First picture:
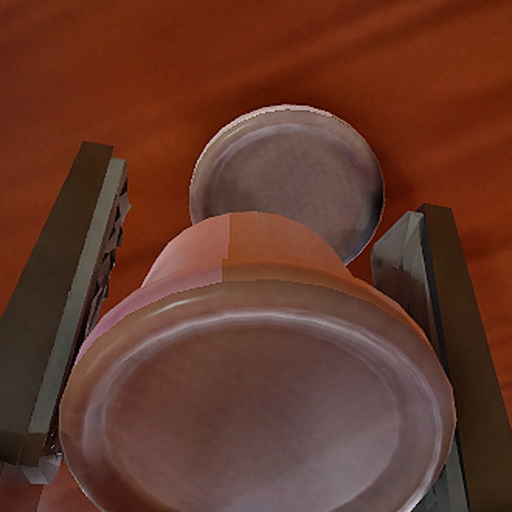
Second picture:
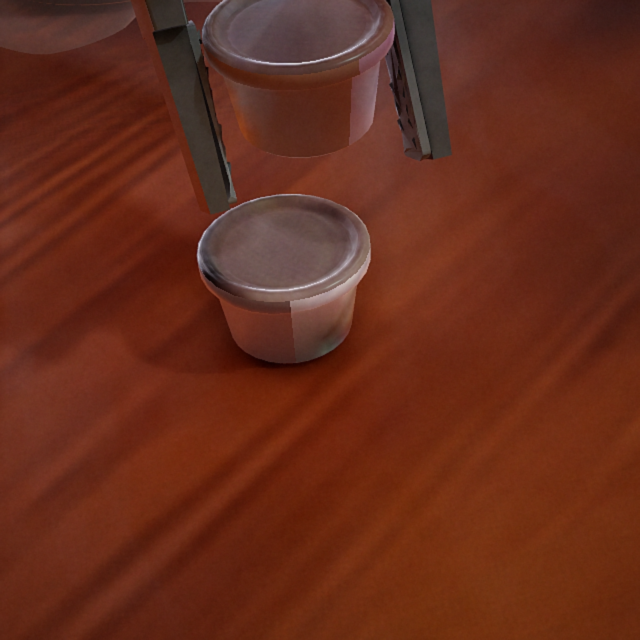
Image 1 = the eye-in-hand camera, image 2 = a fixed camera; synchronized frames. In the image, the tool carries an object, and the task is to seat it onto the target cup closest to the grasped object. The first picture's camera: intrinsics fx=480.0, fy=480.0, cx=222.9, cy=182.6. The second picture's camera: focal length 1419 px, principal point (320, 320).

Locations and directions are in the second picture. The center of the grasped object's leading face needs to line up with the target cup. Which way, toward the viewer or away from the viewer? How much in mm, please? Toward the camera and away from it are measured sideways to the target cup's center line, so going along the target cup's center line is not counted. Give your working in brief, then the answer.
The second picture: leading end at (307, 121), target cup at (283, 242)
The first picture: leading end at (246, 296), target cup at (286, 206)
Let g be the gap along the axis, d the offset away from the second picture's camera, and s the offset to the right in the second picture
s ≈ 8.1 mm
In the second picture it looks 26.4 mm out along the axis: 0.79 g + 0.61 d - 0.01 s = 26.4
In the first picture it looks -8.8 mm across the axis (right is positive): -0.62 d - 0.78 s = -8.8
Solving: g = 30.4 mm, d = 4.0 mm
Final answer: Toward, 4.0 mm

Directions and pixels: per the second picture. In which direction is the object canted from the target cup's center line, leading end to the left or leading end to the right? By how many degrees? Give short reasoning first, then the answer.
Leading end at (307, 121)
20 mm back along its center line: (299, 43)
If it were straight, that would be at (300, 43)
The difference has a component of 1.2 px to the left
At about 4.65 px/mm, that's 1.2 / 4.65 = 0.3 mm
Its rear end leans asin(0.3 / 20) = 1° that way, so its leading end points to the right
Final answer: Right, 1 deg
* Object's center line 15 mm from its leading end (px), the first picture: (251, 372)
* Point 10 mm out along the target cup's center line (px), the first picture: (291, 230)
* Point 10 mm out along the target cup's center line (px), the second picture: (279, 208)
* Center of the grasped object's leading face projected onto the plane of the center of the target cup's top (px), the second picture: (316, 229)
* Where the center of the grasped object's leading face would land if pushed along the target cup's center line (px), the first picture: (243, 207)
